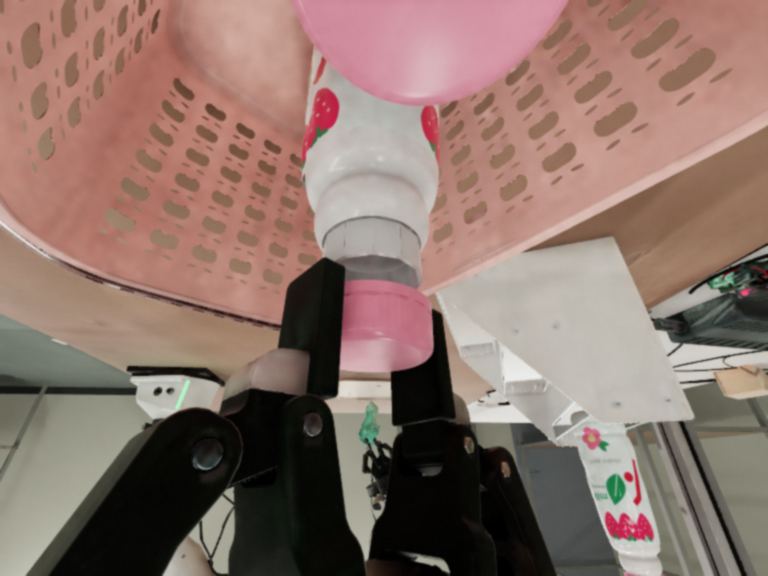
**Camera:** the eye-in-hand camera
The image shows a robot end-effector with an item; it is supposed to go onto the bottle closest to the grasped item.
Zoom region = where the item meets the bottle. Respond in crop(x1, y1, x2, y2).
crop(270, 220, 460, 410)
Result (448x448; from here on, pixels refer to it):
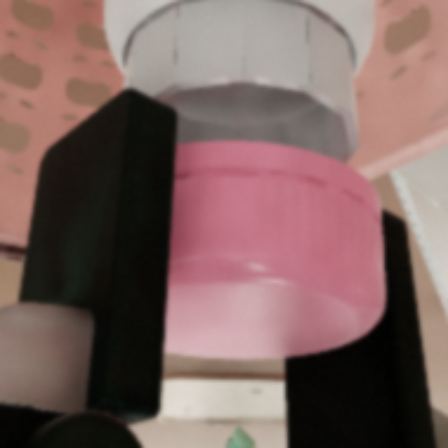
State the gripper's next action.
Move the item 3 mm toward the camera. Then slide it straight on.
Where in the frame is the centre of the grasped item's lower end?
(238, 211)
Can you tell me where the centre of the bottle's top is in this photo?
(240, 146)
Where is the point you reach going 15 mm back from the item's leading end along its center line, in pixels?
(234, 314)
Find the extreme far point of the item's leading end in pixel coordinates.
(237, 263)
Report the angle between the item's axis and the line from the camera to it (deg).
65 degrees
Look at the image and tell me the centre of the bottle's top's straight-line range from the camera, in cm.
11.0 cm
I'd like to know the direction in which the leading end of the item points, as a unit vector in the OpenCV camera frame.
[0.01, -0.88, 0.48]
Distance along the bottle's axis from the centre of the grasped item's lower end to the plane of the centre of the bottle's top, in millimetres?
9 mm
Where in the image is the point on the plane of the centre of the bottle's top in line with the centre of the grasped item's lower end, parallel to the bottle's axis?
(238, 158)
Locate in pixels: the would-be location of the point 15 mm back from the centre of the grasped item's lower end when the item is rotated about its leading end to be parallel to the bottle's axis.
(236, 314)
